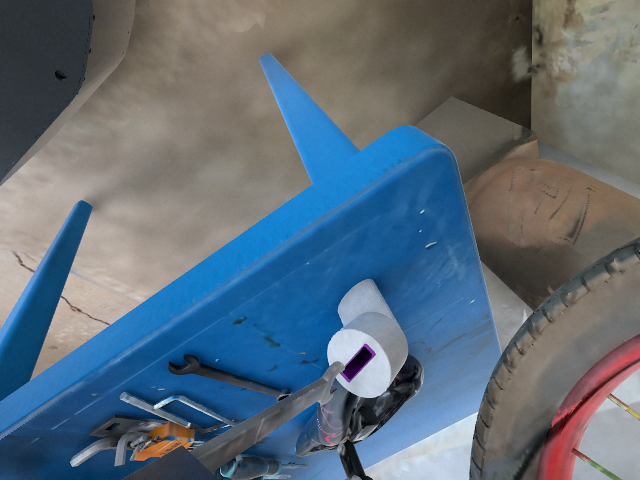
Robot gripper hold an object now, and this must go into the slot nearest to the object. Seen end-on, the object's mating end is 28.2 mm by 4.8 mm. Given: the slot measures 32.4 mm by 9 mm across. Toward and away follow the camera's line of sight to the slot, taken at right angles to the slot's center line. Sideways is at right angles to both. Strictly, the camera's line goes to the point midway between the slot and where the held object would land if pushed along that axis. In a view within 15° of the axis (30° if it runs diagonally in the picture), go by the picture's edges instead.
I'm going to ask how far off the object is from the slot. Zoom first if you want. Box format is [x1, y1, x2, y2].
[230, 250, 460, 480]
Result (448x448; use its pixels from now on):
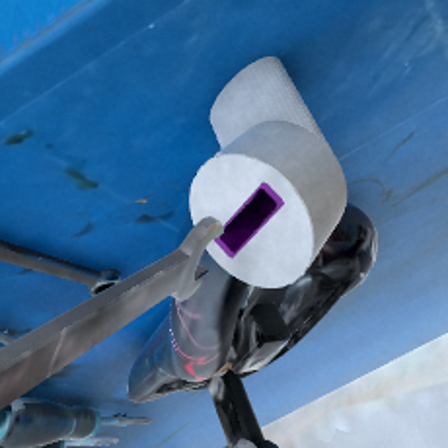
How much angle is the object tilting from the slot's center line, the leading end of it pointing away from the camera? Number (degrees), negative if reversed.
16
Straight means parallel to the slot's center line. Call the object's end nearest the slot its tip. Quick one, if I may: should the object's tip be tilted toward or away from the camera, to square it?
Toward
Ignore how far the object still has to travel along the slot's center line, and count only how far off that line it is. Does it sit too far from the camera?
Yes.
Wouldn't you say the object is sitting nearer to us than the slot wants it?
No
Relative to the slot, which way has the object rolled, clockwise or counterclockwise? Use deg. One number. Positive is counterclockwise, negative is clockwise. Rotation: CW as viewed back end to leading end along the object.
21
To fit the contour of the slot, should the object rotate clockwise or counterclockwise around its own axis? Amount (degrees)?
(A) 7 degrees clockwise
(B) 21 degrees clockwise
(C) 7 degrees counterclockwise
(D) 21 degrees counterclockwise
B
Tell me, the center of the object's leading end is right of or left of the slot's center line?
left
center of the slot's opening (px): [247, 221]
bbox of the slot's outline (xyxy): [217, 186, 279, 254]
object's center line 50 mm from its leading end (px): [137, 294]
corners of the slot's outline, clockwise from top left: [261, 186], [279, 205], [233, 254], [217, 235]
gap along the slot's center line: 18 mm
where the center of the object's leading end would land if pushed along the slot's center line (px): [234, 224]
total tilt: 17 degrees
